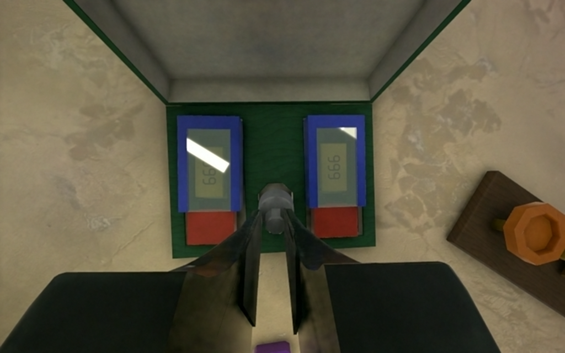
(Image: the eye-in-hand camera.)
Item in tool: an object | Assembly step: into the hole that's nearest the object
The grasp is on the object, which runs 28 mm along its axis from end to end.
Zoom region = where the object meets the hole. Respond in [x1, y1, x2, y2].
[220, 150, 320, 250]
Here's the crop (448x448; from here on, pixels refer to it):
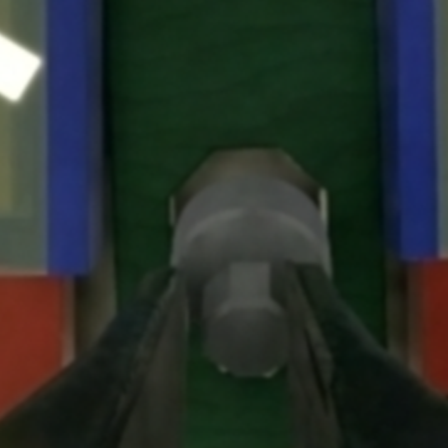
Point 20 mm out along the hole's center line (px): [254, 243]
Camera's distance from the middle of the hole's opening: 17.8 cm
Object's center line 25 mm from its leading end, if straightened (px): [258, 263]
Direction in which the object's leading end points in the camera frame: [-0.02, -0.42, 0.91]

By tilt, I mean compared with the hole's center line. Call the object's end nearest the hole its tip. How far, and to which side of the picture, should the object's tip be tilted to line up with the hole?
3° to the left

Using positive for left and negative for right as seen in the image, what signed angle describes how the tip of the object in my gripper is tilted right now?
-3°
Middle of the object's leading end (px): [251, 239]
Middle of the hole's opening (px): [249, 227]

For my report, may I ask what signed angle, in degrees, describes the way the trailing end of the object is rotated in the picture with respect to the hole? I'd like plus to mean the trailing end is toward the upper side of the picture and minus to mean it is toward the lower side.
-24°
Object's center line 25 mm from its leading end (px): [249, 329]
